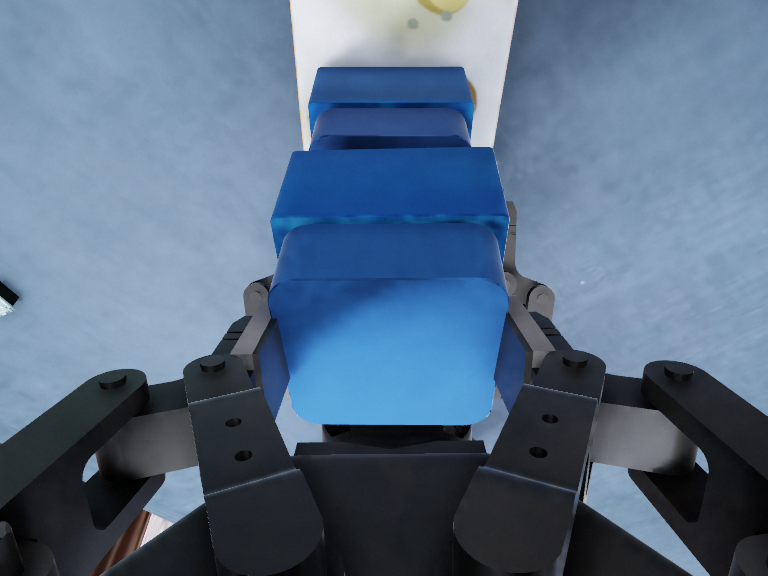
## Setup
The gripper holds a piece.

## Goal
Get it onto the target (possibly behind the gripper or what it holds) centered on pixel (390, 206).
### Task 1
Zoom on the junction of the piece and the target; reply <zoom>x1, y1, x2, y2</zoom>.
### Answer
<zoom>140, 20, 580, 460</zoom>
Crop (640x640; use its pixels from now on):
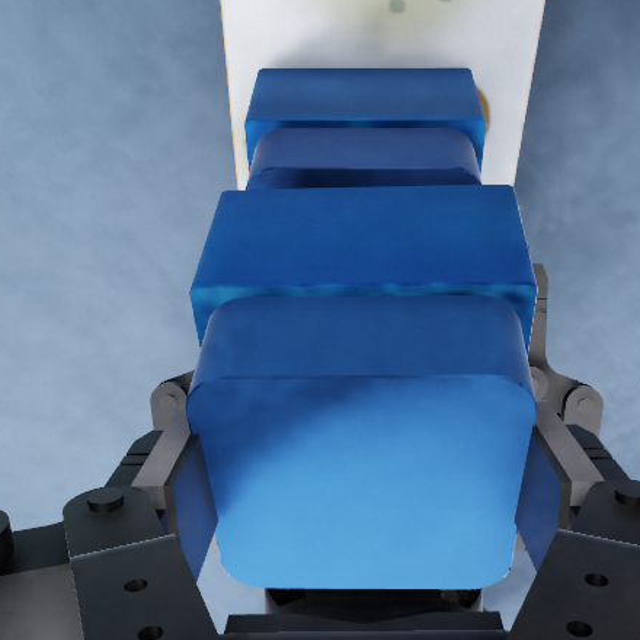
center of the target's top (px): [363, 271]
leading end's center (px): [369, 308]
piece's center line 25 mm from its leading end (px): [367, 376]
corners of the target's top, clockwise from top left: [239, 166], [488, 166], [467, 359], [260, 358]
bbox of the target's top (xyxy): [239, 166, 488, 359]
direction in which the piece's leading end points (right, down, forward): [0.03, -0.67, 0.74]
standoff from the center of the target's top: 20.7 mm
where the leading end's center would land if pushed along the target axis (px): [369, 261]
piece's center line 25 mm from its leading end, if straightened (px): [369, 375]
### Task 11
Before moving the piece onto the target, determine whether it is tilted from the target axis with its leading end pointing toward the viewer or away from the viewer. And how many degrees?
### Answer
0°
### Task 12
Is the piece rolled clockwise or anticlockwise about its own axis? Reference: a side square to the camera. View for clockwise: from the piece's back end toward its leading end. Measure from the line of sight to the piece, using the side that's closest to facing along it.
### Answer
anticlockwise
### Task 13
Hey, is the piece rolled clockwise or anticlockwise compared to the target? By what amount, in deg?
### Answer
1° anticlockwise
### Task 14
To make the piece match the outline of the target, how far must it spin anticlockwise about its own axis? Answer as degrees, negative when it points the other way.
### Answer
-1
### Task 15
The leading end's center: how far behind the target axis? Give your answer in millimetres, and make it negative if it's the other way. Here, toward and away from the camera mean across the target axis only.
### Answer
-3.0
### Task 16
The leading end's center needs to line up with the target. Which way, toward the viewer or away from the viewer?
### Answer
away
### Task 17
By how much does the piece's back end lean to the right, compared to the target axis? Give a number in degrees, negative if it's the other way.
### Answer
-1
